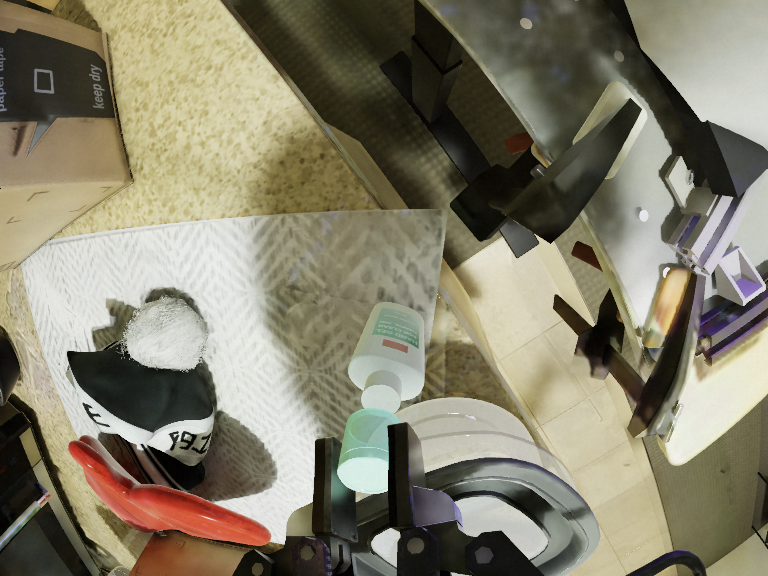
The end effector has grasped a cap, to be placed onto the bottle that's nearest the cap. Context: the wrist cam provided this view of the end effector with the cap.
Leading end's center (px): [374, 427]
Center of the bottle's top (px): [380, 401]
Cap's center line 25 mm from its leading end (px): [369, 476]
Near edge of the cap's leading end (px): [378, 407]
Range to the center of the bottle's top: 16.7 cm
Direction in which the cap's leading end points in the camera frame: [0.05, -0.40, 0.91]
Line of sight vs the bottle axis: 35°
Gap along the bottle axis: 19.4 mm
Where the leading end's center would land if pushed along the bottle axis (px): [379, 400]
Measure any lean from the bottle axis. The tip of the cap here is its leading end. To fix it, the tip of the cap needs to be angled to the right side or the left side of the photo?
It needs to be angled to the right side.
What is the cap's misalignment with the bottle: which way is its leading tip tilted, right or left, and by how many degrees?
Left, 4 degrees
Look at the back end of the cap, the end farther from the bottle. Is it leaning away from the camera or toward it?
Away
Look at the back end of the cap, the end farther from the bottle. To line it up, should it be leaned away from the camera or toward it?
Toward it
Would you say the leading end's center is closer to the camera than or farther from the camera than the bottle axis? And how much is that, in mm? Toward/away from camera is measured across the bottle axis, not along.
0.0 mm
